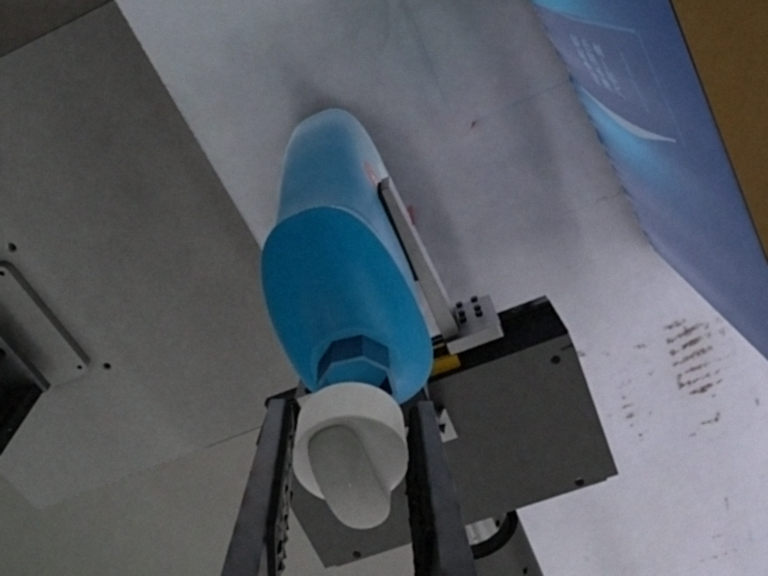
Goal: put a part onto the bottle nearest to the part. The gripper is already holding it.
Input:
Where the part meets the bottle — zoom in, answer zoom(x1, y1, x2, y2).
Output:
zoom(200, 280, 440, 520)
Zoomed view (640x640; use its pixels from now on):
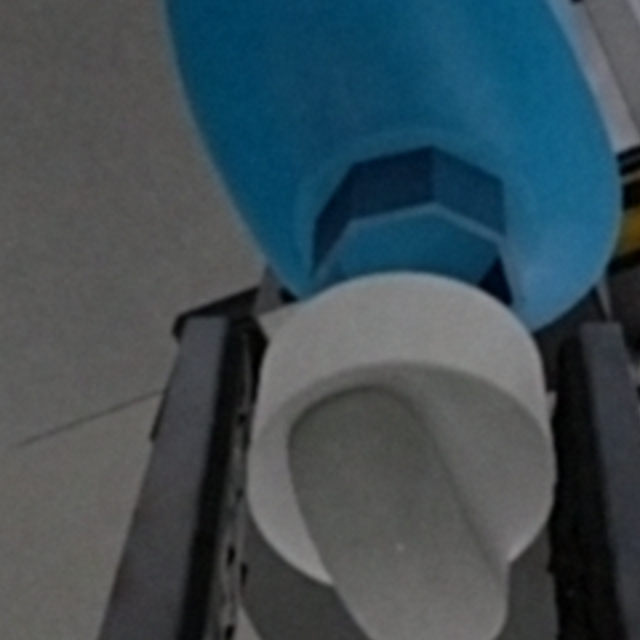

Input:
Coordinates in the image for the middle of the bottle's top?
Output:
[418, 291]

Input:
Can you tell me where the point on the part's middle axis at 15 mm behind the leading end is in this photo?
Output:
[401, 481]

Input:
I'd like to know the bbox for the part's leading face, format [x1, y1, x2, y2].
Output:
[262, 273, 542, 490]

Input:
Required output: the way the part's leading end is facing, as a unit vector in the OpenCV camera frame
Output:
[-0.04, -0.48, 0.88]

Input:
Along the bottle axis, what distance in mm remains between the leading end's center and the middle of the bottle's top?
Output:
19 mm

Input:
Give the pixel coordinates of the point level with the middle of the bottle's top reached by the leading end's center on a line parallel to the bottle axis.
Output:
[401, 280]

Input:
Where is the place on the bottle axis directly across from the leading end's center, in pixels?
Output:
[420, 397]

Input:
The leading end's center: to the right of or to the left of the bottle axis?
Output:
left

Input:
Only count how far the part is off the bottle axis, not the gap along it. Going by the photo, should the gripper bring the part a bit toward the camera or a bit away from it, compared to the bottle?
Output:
A bit away from the camera, 2 mm.

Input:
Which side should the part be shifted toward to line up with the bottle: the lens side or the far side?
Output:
the far side

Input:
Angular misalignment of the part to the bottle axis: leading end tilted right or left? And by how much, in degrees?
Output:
0°

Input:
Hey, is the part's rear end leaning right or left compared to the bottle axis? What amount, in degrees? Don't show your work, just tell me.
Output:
0°
